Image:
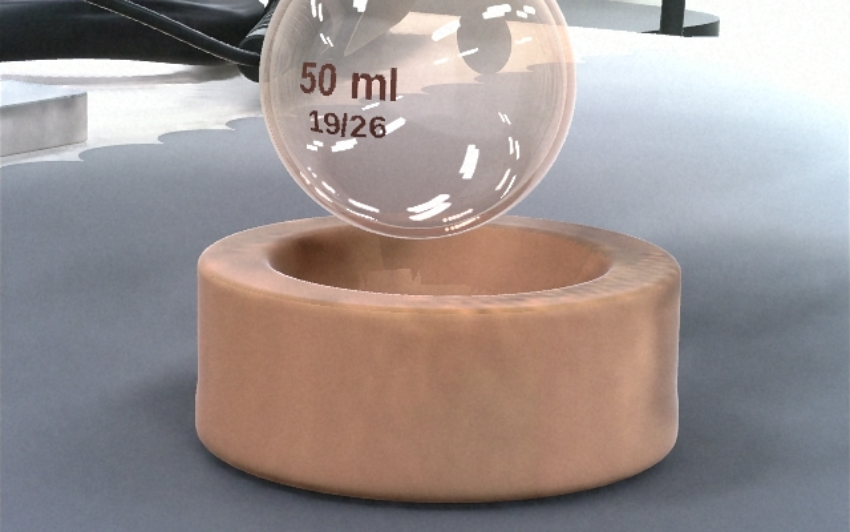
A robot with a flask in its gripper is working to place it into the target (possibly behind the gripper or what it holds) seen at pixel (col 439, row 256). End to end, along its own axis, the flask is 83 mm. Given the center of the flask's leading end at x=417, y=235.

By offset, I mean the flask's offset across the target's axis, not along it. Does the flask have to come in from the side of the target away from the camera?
No
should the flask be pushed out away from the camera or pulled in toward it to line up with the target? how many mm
pushed out away from the camera, 5.1 mm
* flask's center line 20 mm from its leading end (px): x=417, y=112
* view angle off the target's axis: 78°
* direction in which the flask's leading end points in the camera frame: [0.00, 0.97, 0.24]
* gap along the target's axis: 4.5 mm
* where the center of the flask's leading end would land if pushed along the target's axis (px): x=417, y=262
